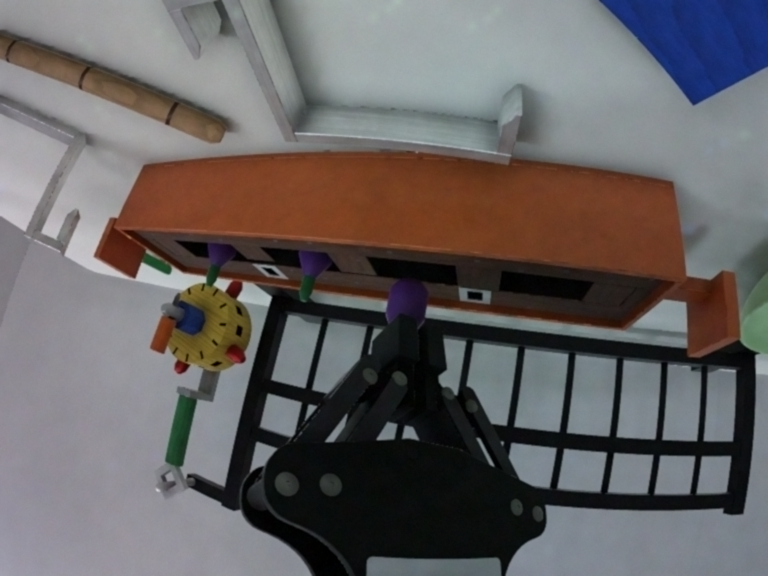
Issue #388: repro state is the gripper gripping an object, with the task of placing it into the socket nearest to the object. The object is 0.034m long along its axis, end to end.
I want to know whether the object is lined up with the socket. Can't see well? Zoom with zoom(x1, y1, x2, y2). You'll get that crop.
zoom(290, 240, 470, 420)
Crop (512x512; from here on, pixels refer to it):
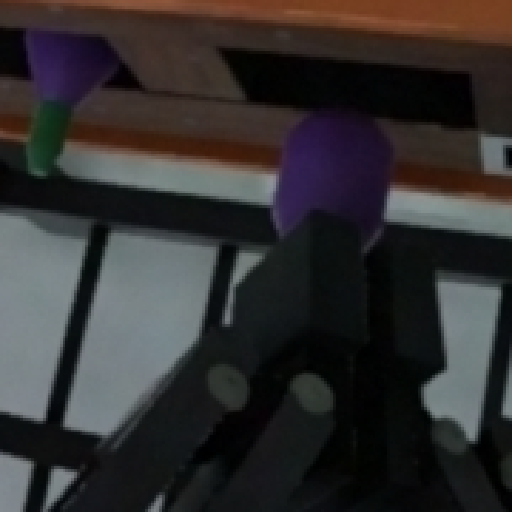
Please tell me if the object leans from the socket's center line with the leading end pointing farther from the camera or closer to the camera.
farther
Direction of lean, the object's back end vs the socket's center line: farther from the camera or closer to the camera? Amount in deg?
7° closer
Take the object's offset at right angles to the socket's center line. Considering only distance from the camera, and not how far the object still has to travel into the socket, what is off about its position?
It is too close to the camera
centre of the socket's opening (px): (348, 90)
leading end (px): (345, 125)
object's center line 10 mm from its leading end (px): (332, 190)
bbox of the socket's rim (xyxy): [207, 45, 479, 133]
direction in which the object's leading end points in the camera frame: [0.20, -0.88, 0.43]
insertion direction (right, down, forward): [0.20, -0.93, 0.32]
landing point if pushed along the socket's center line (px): (353, 83)
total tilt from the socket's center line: 7°
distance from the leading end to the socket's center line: 3.1 mm
